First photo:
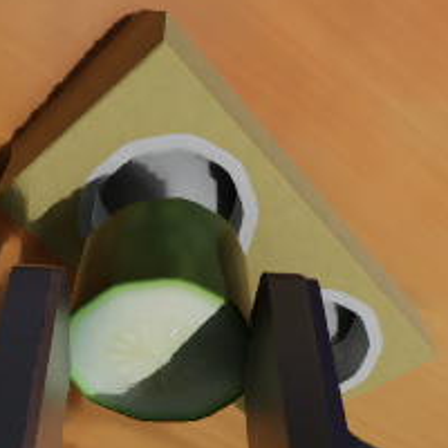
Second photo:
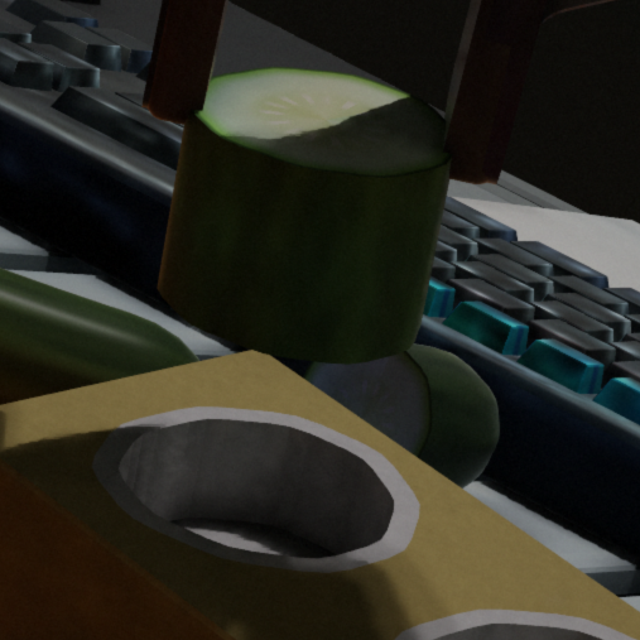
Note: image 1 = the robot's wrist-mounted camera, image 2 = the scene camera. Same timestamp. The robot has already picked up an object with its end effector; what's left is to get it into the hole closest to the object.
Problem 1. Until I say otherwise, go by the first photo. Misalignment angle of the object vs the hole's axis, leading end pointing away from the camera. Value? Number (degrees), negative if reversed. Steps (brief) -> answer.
Leading end at (163, 271)
20 mm back along its center line: (158, 345)
If it were straight, that would be at (160, 347)
The difference has a component of 1.7 px towards the camera
At about 4.6 px/mm, that's 1.7 / 4.6 = 0.4 mm
Its back end leans asin(0.4 / 20) = 1° that way, so its leading end points away from the camera
Answer: 1
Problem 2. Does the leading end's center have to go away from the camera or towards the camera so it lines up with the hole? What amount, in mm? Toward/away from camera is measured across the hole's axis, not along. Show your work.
The first photo: leading end at (163, 271), hole at (167, 218)
The second photo: leading end at (291, 302), hole at (259, 485)
Let g be the gap along the axis, d the offset away from the first photo's camera, and s the offset to the right in the first photo
s ≈ -0.4 mm
In the first photo it looks 9.7 mm out along the axis: 0.53 g + 0.85 d = 9.7
In the second photo it looks 21.3 mm out along the axis: 0.89 g - 0.46 d + 0.02 s = 21.3
Solving: g = 22.6 mm, d = -2.7 mm
Answer: 2.7 mm away
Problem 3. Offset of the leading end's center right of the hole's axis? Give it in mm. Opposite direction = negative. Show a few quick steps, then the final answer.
Leading end at (163, 271), hole at (167, 218)
Gap along the axis ≈ 22.7 mm
Pushed straight in, it lands at (166, 207)
Its miss has a component of 1.9 px left
Scale that way ≈ 4.7 px/mm
Offset = 1.9 / 4.7 = 0.4 mm
Answer: -0.4
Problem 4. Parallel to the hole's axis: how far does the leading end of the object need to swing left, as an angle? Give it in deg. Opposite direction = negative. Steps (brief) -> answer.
Leading end at (163, 271)
20 mm back along its center line: (158, 345)
If it were straight, that would be at (160, 347)
The difference has a component of 2.1 px left
At about 6.32 px/mm, that's 2.1 / 6.32 = 0.3 mm
Its back end leans asin(0.3 / 20) = 1° that way, so its leading end points right
Answer: 1
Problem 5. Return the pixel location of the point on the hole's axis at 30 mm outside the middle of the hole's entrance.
(164, 308)
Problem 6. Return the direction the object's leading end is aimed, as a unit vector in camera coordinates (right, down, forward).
[0.08, -0.61, 0.79]
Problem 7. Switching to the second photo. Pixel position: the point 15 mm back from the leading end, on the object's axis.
(313, 183)
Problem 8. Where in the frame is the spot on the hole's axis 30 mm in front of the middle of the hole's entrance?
(306, 255)
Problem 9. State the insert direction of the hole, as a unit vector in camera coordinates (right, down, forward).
[-0.16, 0.87, 0.47]
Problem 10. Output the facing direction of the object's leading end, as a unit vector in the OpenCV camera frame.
[-0.15, 0.88, 0.45]
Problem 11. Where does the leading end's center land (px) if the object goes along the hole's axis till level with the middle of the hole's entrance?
(257, 474)
